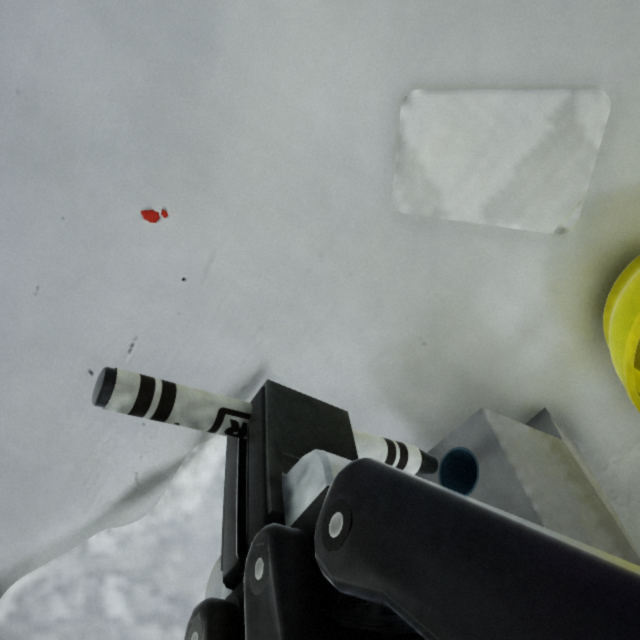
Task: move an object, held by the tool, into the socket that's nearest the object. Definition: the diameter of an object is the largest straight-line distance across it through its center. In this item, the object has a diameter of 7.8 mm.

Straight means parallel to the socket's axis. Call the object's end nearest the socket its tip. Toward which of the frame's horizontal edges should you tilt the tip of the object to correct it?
Toward the bottom edge
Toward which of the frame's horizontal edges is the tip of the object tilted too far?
Toward the top edge
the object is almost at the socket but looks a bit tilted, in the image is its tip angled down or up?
its tip is angled up.
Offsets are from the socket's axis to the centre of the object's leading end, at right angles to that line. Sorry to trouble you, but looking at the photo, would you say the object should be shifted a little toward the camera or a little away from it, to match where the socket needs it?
toward
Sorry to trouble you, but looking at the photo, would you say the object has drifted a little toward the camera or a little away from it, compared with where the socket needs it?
away
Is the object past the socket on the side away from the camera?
Yes
